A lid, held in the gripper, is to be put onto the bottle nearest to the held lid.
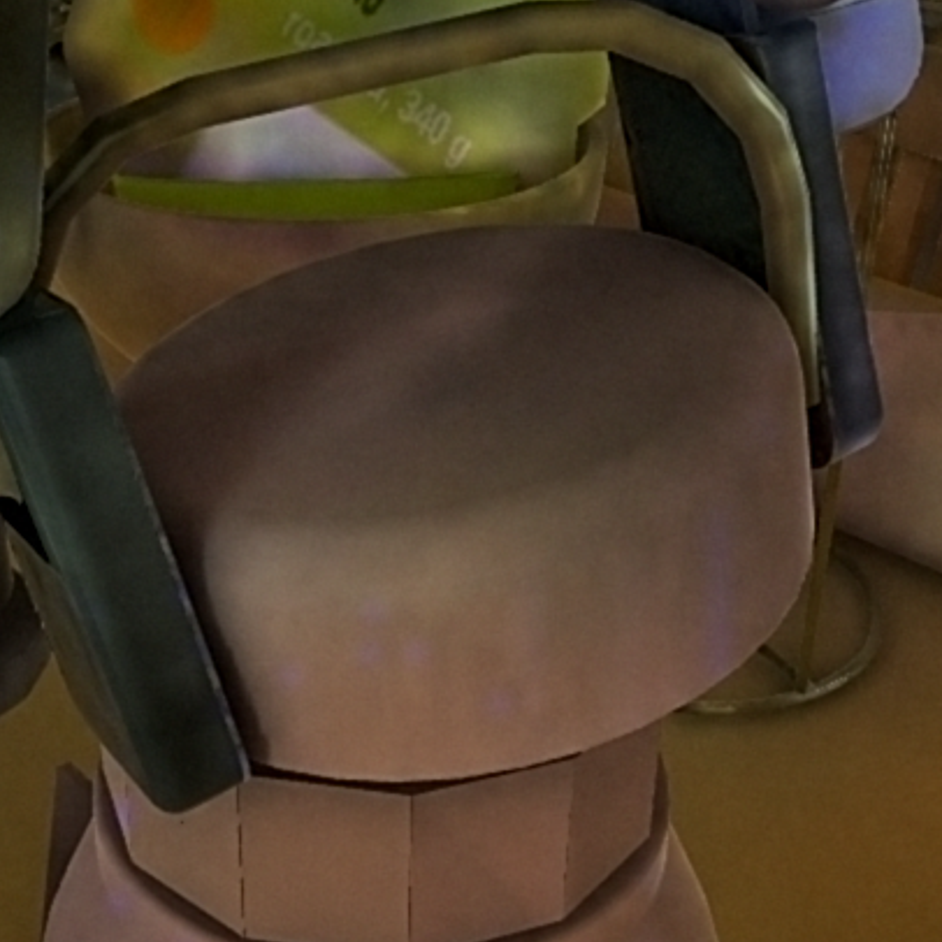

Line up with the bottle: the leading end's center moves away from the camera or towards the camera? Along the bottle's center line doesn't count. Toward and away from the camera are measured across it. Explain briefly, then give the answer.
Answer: Leading end at [462, 551], bottle at [382, 607]
Gap along the axis ≈ 8.1 mm
Pushed straight on, it lands at [460, 629]
Its miss has a component of 20.4 px towards the camera
Scale that way ≈ 6.04 px/mm
Offset = 20.4 / 6.04 = 3.4 mm
So: Away

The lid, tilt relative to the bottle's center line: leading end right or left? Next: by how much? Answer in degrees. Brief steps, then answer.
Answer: Leading end at [462, 551]
30 mm back along its center line: [398, 236]
If it were straight, that would be at [474, 224]
The difference has a component of 75.7 px left
At about 12.72 px/mm, that's 75.7 / 12.72 = 6.0 mm
Its top leans asin(6.0 / 30) = 12° that way, so its leading end points right
So: 12° right

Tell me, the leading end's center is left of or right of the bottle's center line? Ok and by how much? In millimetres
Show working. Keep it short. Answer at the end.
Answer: Leading end at [462, 551], bottle at [382, 607]
Gap along the axis ≈ 8.1 mm
Pushed straight on, it lands at [460, 629]
Its miss has a component of 78.3 px right
Scale that way ≈ 11.0 px/mm
Offset = 78.3 / 11.0 = 7.1 mm
So: 7.1 mm right

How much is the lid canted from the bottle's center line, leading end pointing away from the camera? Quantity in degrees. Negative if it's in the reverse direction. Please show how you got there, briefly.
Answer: If it were straight, the lid would be seen about 59° from end-on
It's seen about 57° from end-on
Its top leans 59 - 57 = 2° towards the camera, so its leading end points away from the camera
So: 2
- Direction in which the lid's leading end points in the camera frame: [0.19, 0.86, 0.48]
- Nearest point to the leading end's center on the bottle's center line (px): [382, 530]
